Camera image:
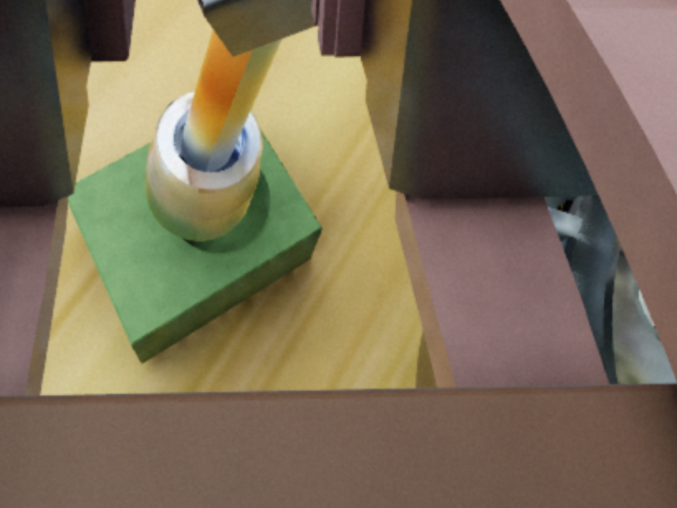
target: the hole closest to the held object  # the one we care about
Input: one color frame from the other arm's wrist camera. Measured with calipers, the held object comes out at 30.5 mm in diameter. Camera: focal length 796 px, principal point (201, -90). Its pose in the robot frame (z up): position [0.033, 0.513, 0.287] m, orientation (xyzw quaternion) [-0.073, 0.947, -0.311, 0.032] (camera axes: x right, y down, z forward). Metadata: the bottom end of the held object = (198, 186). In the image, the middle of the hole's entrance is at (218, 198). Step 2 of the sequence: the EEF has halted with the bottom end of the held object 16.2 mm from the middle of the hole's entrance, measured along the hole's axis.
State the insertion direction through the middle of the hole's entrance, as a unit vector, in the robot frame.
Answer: [0.00, 0.00, -1.00]
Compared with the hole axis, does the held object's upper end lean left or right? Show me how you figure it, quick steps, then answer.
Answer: Lower end at (198, 186)
50 mm back along its center line: (214, 114)
If it were straight, that would be at (194, 121)
The difference has a component of 20.3 px right
At about 4.2 px/mm, that's 20.3 / 4.2 = 4.8 mm
Its upper end leans asin(4.8 / 50) = 6° that way, so its lower end points left
Final answer: right
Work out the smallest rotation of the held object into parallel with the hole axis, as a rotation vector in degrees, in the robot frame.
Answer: [-3, 5, 0]
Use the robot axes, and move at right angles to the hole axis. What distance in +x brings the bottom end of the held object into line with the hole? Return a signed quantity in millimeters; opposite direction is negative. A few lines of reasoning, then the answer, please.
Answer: Move right ≈ 5.8 mm, along [-0.98, -0.18, 0.00]
Move away from the camera ≈ 1.5 mm, along [0.18, -0.98, 0.00]
x: 5.8 × -0.98 + 1.5 × 0.18 = -5.4 mm
Final answer: -5.4
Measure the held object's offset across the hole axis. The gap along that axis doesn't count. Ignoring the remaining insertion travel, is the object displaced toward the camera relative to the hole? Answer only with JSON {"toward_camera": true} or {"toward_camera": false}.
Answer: {"toward_camera": true}
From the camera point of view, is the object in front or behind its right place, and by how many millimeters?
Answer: In front, 1.5 mm
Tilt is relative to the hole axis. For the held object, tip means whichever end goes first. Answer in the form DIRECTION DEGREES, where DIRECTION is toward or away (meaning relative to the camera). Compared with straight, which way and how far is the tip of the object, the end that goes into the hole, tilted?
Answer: toward 2
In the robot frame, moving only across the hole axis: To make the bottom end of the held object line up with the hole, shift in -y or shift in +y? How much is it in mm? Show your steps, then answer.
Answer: Move right ≈ 5.8 mm, along [-0.98, -0.18, 0.00]
Move away from the camera ≈ 1.5 mm, along [0.18, -0.98, 0.00]
y: 5.8 × -0.18 + 1.5 × -0.98 = -2.5 mm
Final answer: -y, 2.5 mm
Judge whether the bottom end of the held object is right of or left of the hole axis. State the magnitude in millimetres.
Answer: left, 5.8 mm
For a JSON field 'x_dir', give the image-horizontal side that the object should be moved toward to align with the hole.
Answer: right
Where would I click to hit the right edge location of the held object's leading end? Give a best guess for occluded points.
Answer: (250, 187)
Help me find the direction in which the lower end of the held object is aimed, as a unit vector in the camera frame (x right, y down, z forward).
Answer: [-0.08, 0.62, 0.78]
